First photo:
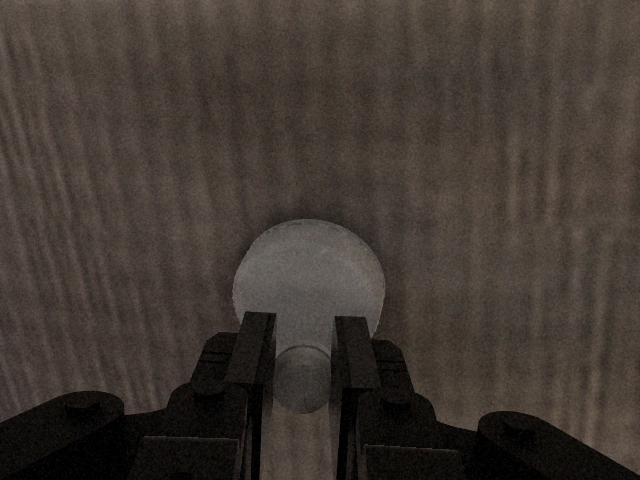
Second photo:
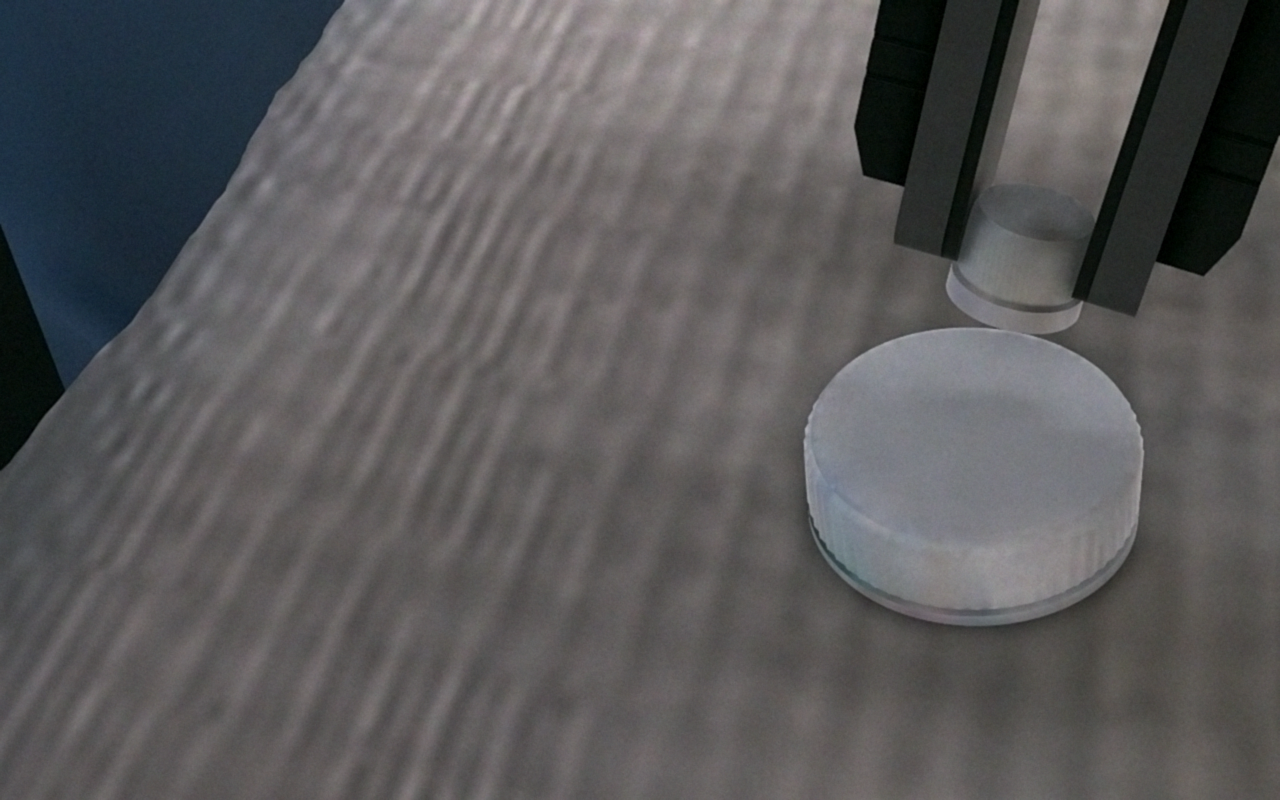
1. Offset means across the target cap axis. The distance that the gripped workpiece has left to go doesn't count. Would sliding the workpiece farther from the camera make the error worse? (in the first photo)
Yes
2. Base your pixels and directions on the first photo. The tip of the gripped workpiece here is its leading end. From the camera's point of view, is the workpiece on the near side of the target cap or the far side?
The far side.
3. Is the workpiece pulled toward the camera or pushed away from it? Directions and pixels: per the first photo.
pushed
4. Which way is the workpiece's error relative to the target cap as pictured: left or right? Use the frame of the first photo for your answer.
Right
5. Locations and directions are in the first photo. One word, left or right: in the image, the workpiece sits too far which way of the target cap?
right
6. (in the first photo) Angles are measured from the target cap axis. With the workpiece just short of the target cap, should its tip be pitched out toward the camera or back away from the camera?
Out toward the camera
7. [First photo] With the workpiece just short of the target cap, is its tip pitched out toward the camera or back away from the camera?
Back away from the camera
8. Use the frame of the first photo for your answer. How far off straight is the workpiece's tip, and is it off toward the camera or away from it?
12.2°, away from the camera
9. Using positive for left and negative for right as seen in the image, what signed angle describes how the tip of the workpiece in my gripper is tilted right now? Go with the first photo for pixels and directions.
6.4°
